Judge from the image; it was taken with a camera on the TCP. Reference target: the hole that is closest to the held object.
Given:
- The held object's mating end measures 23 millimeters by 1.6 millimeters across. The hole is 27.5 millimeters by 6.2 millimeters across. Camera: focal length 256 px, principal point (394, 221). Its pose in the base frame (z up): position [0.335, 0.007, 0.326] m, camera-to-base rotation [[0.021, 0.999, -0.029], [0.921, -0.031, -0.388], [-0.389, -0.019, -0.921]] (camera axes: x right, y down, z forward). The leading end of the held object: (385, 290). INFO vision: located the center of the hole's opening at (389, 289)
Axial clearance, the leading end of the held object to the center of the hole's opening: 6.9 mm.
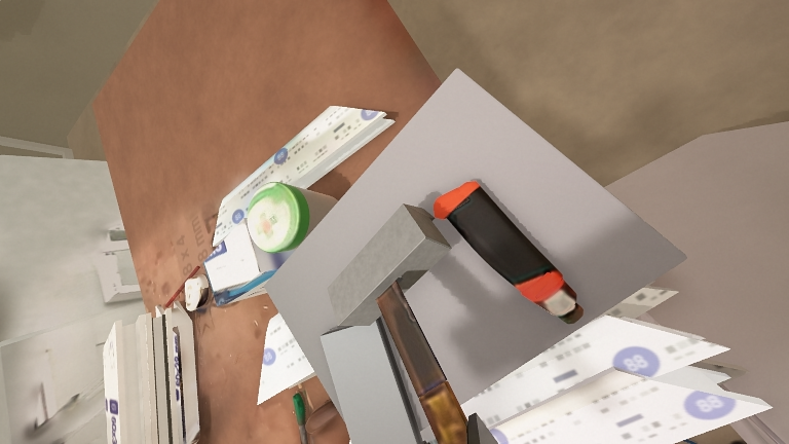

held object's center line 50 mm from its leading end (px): (421, 365)
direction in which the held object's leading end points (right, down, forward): [-0.42, -0.71, 0.57]
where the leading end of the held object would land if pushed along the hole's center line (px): (382, 282)
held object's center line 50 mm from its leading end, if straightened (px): (419, 364)
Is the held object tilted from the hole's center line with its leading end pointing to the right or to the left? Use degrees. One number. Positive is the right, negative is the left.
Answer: -1
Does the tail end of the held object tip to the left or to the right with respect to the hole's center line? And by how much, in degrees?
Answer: right, 1°
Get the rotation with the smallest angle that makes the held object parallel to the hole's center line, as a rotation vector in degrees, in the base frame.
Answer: [3, -5, 2]
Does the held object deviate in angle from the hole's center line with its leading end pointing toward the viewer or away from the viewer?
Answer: toward
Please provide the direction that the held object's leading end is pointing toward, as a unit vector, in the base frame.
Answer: [-0.73, -0.59, -0.34]
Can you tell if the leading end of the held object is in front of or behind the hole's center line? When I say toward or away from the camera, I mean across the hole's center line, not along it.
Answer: in front
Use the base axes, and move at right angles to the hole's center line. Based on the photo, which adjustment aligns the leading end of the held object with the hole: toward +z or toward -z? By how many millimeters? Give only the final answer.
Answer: -z, 12.1 mm
